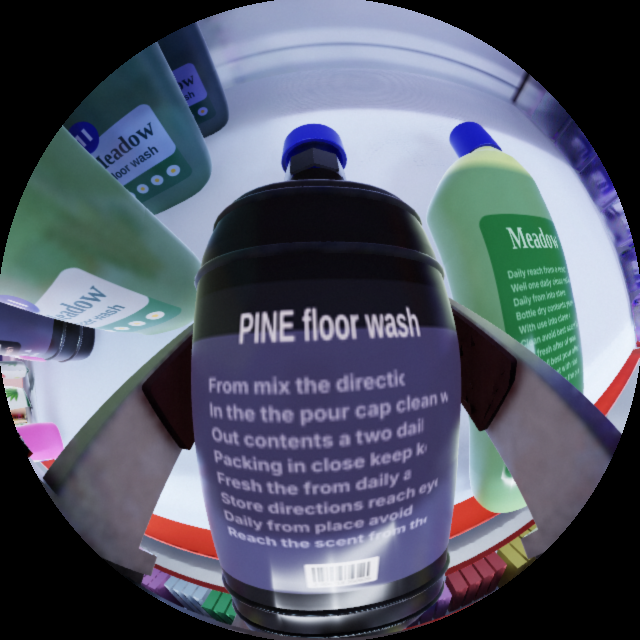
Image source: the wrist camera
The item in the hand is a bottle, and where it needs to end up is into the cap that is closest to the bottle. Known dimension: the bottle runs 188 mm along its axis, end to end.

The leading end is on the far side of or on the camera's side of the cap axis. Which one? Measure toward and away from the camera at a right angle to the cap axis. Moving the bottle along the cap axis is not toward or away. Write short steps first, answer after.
Leading end at [314, 172], cap at [314, 163]
Gap along the axis ≈ 10.8 mm
Pushed straight in, it lands at [313, 158]
Its miss has a component of 4.9 px towards the camera
Scale that way ≈ 1.43 px/mm
Offset = 4.9 / 1.43 = 3.4 mm
=> camera's side
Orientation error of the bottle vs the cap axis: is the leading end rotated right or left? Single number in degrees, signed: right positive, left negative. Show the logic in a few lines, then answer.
Leading end at [314, 172]
50 mm back along its center line: [319, 258]
If it were straight, that would be at [322, 269]
The difference has a component of 1.3 px left
At about 2.91 px/mm, that's 1.3 / 2.91 = 0.4 mm
Its rear end leans asin(0.4 / 50) = 0° that way
=> 0
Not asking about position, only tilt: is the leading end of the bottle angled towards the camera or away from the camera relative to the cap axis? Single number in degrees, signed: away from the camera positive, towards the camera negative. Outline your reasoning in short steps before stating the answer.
Leading end at [314, 172]
50 mm back along its center line: [319, 258]
If it were straight, that would be at [322, 269]
The difference has a component of 8.9 px towards the camera
At about 1.14 px/mm, that's 8.9 / 1.14 = 7.8 mm
Its rear end leans asin(7.8 / 50) = 9° that way, so its leading end points away from the camera
=> 9
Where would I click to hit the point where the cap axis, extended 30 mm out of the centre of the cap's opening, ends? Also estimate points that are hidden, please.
[317, 207]
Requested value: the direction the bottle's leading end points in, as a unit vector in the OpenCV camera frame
[-0.05, -0.95, 0.31]
